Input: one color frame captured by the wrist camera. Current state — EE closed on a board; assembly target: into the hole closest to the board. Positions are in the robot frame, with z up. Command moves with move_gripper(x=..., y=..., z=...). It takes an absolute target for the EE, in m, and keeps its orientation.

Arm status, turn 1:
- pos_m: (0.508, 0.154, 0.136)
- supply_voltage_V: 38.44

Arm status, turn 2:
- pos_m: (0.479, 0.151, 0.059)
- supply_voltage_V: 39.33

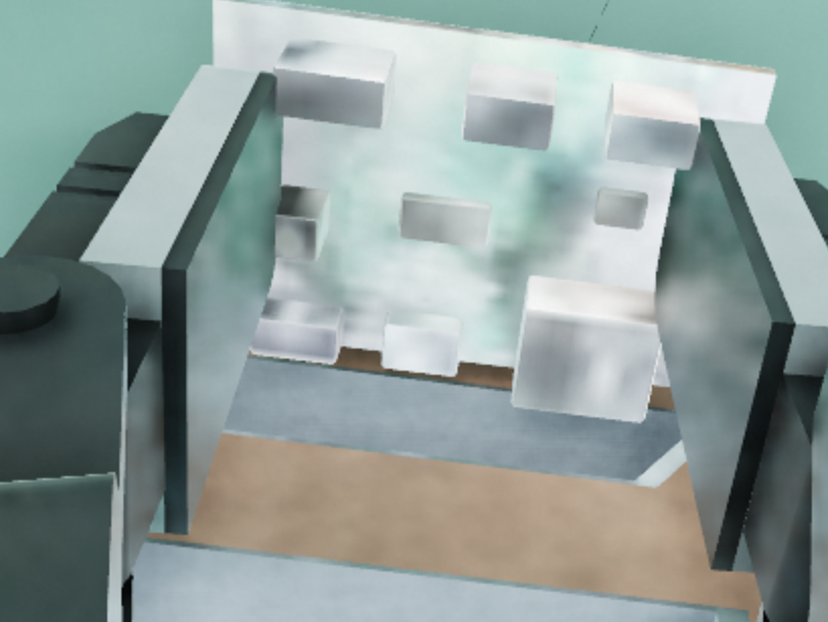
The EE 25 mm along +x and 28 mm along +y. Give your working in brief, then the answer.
Now at (0.479, 0.151, 0.059)
Move by (0.025, 0.028, 0.000)
x: 0.479 + 0.025 = 0.504
y: 0.151 + 0.028 = 0.179
z: 0.059 + 0.000 = 0.059
So: move_gripper(x=0.504, y=0.179, z=0.059)
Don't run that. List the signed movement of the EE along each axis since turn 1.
(-0.029, -0.003, -0.077)
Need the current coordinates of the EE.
(0.479, 0.151, 0.059)
